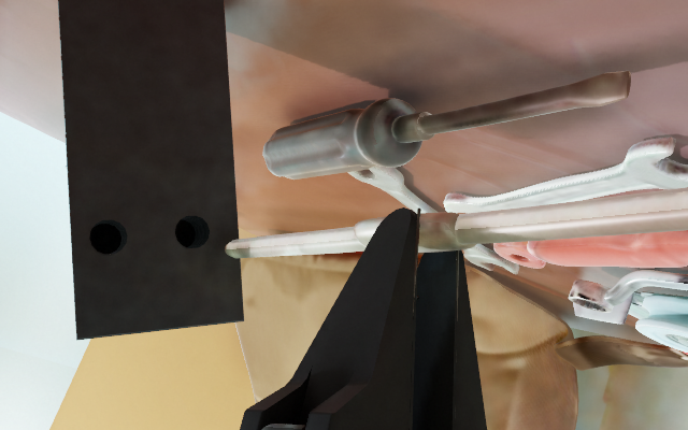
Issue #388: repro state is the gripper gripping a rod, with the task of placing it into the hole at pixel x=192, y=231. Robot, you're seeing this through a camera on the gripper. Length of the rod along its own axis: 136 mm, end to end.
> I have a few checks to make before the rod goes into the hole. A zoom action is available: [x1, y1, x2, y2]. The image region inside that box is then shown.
[140, 170, 340, 370]
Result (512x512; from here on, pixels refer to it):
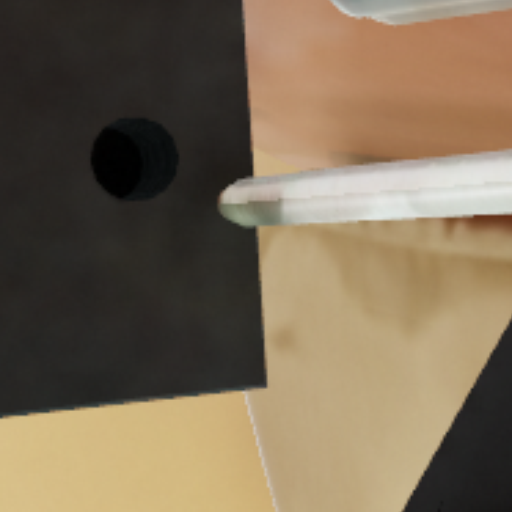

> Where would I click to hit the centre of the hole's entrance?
[135, 159]

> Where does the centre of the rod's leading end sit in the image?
[229, 204]

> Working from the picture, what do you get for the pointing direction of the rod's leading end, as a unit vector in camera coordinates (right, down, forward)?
[-0.58, 0.08, 0.81]

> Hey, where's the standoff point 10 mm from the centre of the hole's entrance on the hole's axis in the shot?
[153, 155]

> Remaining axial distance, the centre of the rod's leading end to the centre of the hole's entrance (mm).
Can't tell exactly when looking along the axis: roughly 0 to 3 mm. A look from the side would settle it.

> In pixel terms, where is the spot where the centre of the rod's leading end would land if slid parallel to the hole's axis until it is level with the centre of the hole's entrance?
[227, 204]

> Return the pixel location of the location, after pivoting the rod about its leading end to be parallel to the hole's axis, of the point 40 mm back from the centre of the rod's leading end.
[348, 199]

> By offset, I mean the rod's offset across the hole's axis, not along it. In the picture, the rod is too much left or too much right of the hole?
Too much right

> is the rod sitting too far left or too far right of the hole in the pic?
too far right

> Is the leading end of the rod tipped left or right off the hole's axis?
left

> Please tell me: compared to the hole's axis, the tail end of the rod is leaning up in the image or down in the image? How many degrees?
up, 2°

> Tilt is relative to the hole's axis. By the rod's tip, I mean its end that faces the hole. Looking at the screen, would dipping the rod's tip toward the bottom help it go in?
No

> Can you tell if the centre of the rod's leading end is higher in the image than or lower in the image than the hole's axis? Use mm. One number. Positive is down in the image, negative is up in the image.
4

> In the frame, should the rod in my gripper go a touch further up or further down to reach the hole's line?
up
